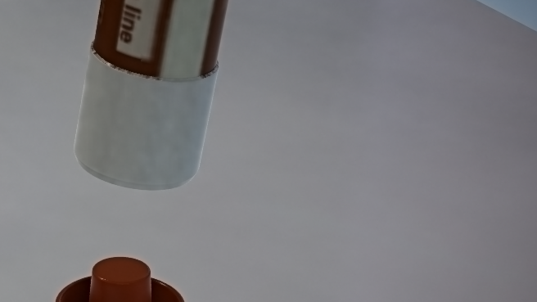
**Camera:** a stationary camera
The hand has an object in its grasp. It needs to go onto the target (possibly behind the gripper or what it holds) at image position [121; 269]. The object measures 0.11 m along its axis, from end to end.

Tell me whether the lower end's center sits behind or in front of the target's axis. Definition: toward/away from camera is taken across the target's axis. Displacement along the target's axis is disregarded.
in front

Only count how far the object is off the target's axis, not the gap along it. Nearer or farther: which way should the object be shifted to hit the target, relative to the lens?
Farther

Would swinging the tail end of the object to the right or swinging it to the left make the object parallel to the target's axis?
left

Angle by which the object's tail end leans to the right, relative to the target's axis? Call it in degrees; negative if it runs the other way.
7.3

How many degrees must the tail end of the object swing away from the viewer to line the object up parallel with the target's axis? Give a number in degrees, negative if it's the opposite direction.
0.0

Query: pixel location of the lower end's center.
(135, 164)

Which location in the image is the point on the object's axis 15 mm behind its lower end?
(152, 65)

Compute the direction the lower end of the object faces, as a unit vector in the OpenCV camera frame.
[-0.13, 0.87, 0.47]

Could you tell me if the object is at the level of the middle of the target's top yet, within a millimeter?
no

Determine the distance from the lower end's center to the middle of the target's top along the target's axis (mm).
17.1

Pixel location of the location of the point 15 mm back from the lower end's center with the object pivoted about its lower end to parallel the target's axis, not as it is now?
(138, 64)

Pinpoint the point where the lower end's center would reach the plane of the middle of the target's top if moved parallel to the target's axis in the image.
(131, 272)
